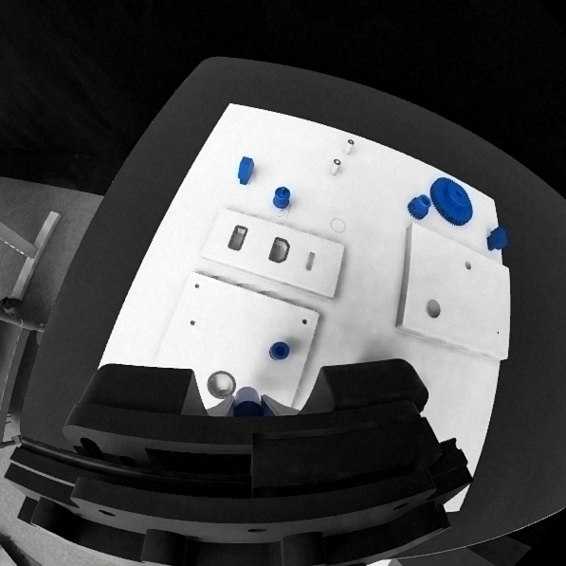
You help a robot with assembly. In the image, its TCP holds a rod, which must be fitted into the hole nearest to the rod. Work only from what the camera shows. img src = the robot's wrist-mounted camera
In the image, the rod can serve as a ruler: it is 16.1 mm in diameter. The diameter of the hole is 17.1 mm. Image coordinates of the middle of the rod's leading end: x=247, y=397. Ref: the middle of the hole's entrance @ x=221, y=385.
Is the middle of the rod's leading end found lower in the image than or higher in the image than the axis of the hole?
lower
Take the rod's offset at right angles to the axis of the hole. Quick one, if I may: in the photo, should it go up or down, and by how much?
Up, 8 mm
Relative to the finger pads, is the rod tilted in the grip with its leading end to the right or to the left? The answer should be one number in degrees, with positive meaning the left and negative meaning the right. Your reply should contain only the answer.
0
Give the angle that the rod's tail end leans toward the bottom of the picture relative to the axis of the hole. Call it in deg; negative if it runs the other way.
5
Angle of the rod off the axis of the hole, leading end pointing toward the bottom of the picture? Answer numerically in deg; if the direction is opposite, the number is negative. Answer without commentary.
-5
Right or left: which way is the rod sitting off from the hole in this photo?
right
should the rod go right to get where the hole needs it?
no
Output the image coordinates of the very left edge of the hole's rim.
x=210, y=384
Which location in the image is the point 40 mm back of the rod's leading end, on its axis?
x=248, y=411
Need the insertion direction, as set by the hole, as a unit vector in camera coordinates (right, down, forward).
[0.03, 0.34, 0.94]
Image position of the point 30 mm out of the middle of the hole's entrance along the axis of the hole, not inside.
x=217, y=387
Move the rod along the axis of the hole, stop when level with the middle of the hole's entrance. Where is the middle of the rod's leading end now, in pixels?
x=246, y=395
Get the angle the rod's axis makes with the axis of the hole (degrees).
5°
